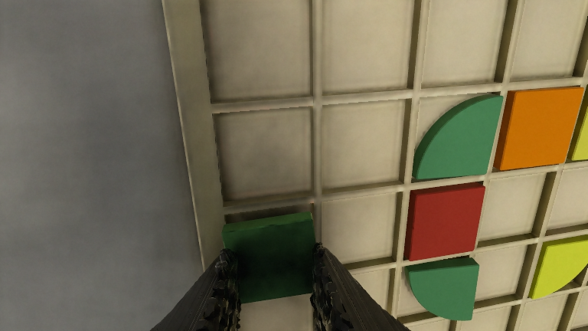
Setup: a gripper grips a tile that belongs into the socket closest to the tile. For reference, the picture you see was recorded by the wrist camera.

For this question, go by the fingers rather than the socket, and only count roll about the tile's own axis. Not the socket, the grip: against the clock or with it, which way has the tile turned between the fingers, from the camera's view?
against
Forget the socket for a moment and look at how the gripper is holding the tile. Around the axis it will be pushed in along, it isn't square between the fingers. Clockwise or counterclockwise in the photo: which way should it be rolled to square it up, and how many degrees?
clockwise, 8 degrees
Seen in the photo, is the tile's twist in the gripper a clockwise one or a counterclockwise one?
It's a counterclockwise twist.
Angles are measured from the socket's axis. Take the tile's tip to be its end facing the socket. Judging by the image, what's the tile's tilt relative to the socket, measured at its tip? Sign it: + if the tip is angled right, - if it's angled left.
8°
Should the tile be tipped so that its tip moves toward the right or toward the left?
Its tip should move toward the left.
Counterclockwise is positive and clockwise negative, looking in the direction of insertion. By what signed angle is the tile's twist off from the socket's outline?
+6°
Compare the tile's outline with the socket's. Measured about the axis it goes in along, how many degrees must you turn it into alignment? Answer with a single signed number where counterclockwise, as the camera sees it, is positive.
-6 degrees
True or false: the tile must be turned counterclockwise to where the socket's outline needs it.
False
